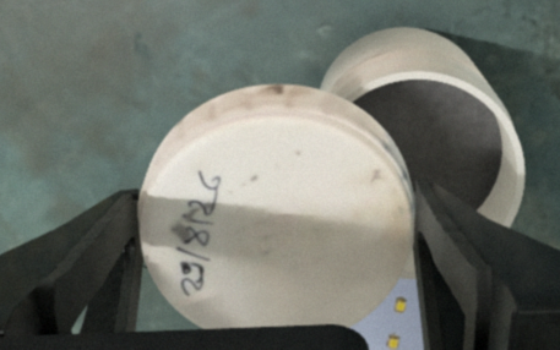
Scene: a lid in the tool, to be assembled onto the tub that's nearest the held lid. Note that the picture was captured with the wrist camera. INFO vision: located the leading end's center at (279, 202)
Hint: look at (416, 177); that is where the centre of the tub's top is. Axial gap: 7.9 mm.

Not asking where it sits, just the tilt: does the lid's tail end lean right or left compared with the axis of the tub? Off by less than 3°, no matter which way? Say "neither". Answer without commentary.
Right
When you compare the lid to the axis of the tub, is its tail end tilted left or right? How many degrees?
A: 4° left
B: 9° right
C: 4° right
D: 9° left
C
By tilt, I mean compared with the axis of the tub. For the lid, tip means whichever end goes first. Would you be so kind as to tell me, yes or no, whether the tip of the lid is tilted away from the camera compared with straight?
No
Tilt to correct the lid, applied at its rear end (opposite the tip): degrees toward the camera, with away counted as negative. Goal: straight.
12°
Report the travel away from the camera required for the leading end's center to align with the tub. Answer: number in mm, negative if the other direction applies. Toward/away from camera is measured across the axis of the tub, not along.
-4.1
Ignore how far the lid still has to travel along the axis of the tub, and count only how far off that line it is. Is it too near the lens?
No
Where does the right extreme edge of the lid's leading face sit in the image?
(410, 199)
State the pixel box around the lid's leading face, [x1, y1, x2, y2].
[144, 82, 409, 309]
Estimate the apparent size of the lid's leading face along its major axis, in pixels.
266 px
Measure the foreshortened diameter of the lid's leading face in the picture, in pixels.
226 px
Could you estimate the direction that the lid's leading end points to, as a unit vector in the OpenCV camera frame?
[-0.07, -0.39, 0.92]
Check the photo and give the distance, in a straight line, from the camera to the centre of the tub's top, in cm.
22.3 cm
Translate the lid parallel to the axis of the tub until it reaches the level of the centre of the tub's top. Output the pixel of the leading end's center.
(281, 191)
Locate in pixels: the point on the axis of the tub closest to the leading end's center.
(418, 188)
